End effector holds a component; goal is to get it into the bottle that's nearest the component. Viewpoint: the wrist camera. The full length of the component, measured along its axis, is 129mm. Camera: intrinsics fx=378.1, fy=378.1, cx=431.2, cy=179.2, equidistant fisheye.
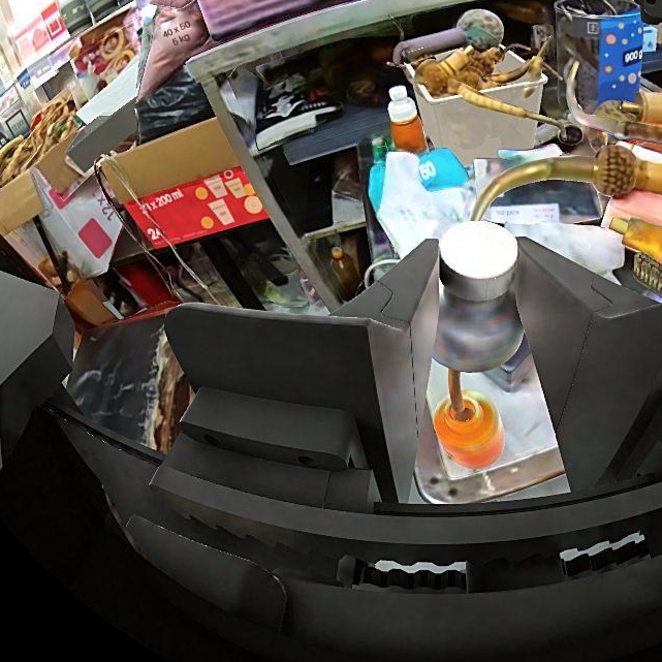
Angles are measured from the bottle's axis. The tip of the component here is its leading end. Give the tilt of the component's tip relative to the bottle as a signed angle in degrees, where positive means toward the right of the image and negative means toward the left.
-9°
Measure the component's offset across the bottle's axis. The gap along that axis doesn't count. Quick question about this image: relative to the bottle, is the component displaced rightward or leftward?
It's displaced leftward.
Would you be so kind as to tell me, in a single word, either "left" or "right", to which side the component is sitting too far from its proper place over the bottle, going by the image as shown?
left
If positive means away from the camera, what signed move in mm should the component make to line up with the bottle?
+2.5 mm
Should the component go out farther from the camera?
Yes
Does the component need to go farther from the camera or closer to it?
Farther from the camera, by 2.5 mm.
